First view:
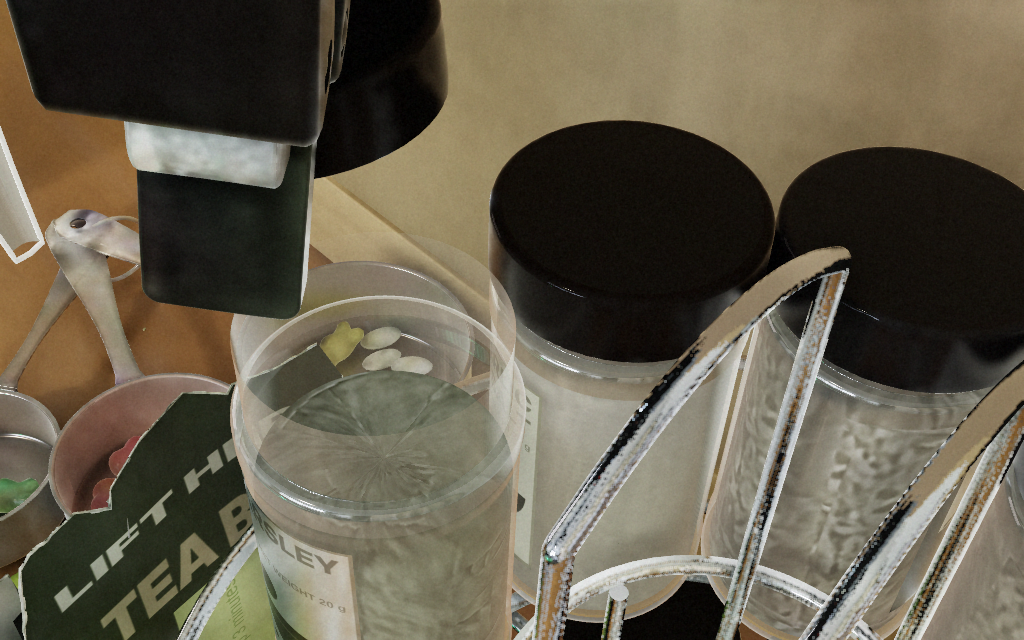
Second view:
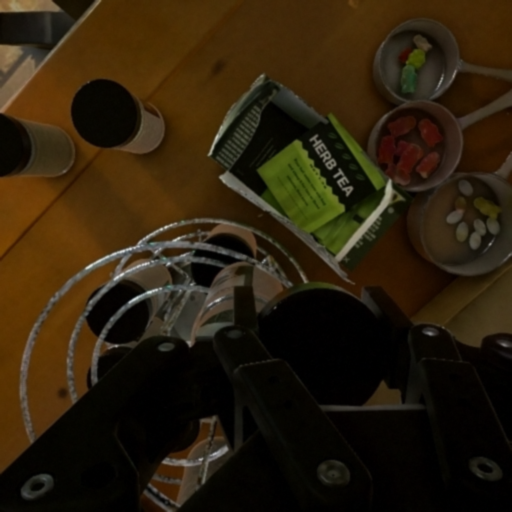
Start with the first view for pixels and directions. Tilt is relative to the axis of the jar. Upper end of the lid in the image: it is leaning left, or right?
left
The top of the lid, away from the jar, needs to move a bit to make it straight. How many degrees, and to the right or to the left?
4° to the right
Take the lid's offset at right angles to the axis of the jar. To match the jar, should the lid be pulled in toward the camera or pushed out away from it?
Pulled in
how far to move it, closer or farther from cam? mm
closer, 28.5 mm
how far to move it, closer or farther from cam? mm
closer, 28.5 mm
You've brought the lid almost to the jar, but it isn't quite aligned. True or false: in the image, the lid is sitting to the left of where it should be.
True
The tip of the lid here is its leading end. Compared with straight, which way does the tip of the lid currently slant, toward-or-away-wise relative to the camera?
Toward the camera
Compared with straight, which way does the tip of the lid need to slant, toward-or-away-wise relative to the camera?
Away from the camera
